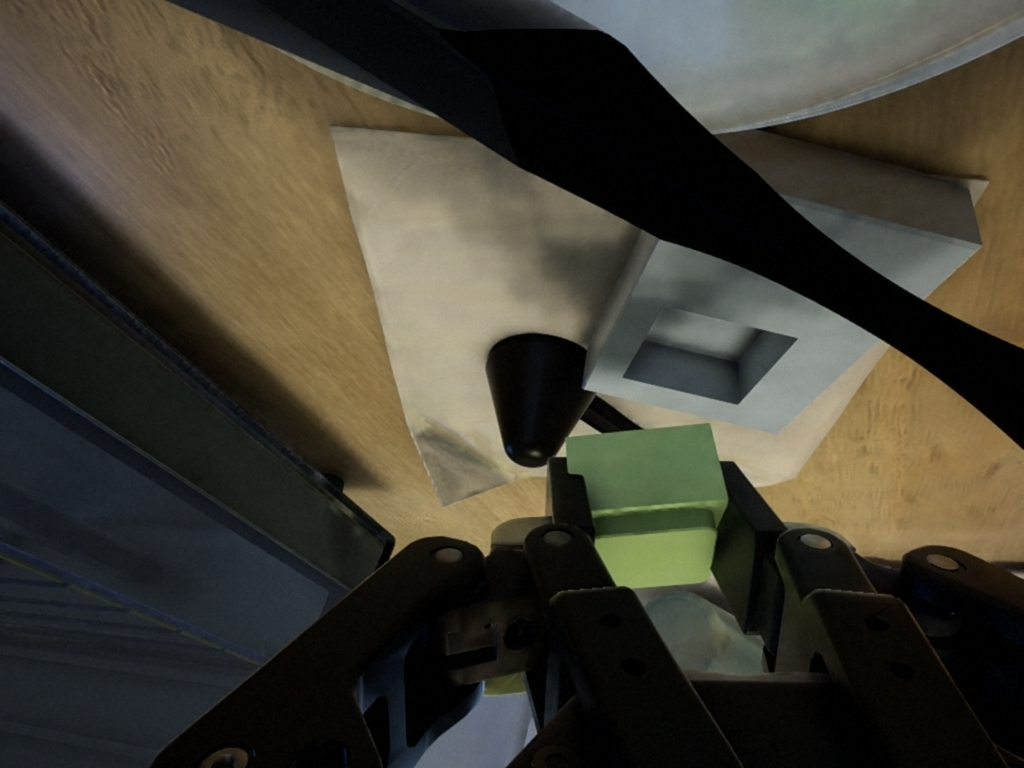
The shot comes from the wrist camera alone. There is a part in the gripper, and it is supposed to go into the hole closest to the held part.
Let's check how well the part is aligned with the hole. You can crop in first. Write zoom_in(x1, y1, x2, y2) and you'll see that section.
zoom_in(450, 200, 900, 650)
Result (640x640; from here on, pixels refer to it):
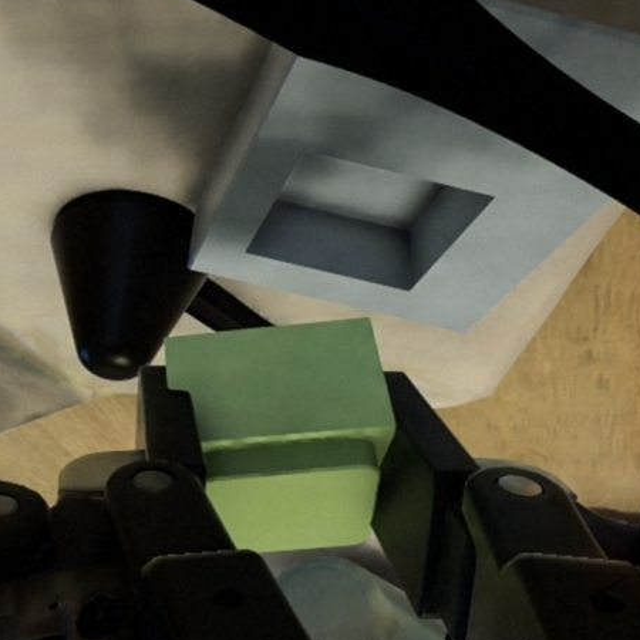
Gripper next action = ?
Swing the part's back end 12° to the left and 6° away from the viewer, pivoting on its leading end. Twist it 18° clockwise, as seen from its back end. Move the part 14.4 mm to the right. Then guide it straight in.
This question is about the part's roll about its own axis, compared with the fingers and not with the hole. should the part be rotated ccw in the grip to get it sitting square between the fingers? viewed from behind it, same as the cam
no
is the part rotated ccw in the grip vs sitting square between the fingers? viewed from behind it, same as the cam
yes
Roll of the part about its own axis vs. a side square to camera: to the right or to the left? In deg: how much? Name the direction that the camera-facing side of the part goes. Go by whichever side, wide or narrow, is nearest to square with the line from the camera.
Right, 4°
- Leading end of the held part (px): [266, 382]
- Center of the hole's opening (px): [361, 226]
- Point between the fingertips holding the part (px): [263, 422]
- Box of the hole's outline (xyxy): [244, 150, 495, 291]
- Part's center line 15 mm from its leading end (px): [279, 462]
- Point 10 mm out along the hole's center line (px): [359, 273]
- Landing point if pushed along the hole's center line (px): [279, 224]
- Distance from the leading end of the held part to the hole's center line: 14.4 mm
